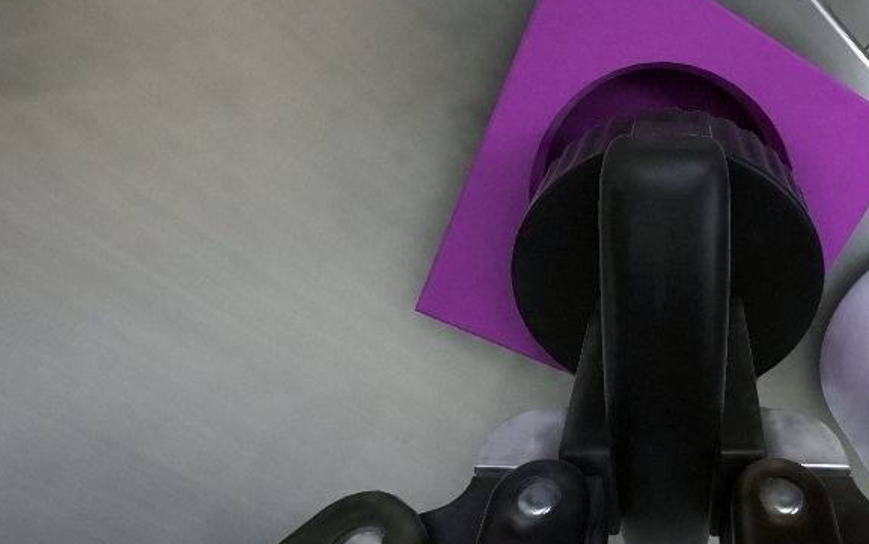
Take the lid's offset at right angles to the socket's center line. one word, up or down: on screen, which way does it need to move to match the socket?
up
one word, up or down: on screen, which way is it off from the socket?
down
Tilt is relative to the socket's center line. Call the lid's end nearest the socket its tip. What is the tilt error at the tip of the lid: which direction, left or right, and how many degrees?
Right, 4°
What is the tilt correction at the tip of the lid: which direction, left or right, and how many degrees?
Left, 4°
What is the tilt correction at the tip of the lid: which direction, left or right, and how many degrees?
Left, 4°
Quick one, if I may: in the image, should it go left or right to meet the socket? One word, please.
left
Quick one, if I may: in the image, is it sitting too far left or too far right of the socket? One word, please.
right
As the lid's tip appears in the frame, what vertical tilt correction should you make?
Tip tilted down
